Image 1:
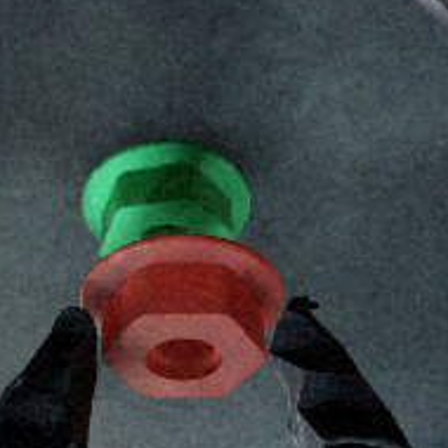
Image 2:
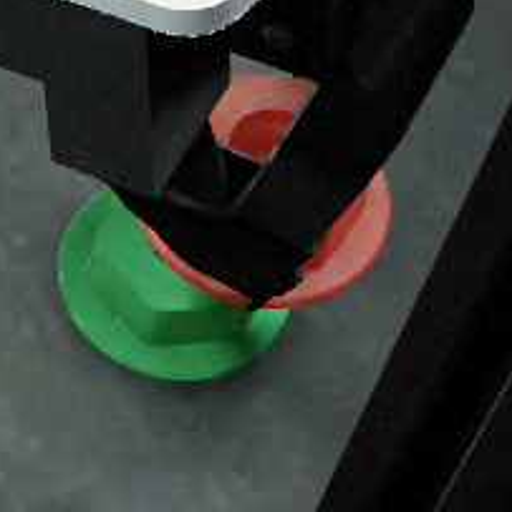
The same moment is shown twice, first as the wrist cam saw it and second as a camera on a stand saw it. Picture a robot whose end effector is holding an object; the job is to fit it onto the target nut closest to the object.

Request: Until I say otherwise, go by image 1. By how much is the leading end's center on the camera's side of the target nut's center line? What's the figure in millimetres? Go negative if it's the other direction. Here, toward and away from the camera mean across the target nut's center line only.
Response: 8.7

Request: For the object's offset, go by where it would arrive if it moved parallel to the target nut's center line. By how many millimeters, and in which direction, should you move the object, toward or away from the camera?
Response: 8.7 mm away from the camera

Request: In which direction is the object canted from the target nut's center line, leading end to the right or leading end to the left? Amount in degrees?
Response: 0°
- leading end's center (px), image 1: (182, 296)
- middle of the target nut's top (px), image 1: (166, 247)
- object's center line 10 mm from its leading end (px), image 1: (183, 345)
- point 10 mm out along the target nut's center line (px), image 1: (167, 286)
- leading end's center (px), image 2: (262, 202)
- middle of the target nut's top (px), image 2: (190, 234)
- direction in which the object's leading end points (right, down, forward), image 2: [-0.16, 0.59, 0.79]
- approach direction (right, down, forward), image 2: [-0.20, 0.56, 0.81]
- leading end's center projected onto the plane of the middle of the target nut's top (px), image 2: (234, 278)
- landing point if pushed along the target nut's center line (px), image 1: (179, 215)
